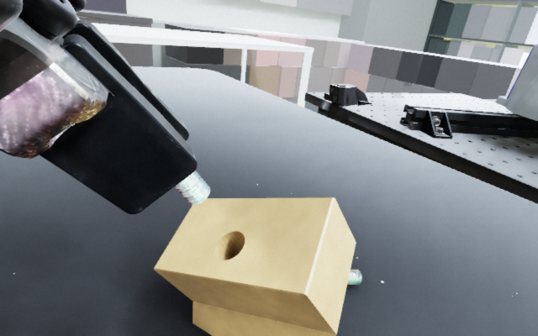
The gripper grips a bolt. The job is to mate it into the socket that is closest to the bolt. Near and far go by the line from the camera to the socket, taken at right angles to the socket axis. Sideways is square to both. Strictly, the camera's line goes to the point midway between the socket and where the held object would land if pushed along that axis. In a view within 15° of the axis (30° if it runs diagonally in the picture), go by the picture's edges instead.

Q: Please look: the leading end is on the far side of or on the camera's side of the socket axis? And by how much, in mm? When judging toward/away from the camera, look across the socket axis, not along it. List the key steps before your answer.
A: Leading end at [199, 194], socket at [229, 245]
Gap along the axis ≈ 21.9 mm
Pushed straight in, it lands at [234, 236]
Its miss has a component of 3.2 px away from the camera
Scale that way ≈ 2.01 px/mm
Offset = 3.2 / 2.01 = 1.6 mm
=> 1.6 mm to the far side

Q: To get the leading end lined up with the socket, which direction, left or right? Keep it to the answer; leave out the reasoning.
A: left
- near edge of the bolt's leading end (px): [204, 200]
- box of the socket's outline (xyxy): [215, 231, 245, 260]
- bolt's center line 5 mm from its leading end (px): [190, 184]
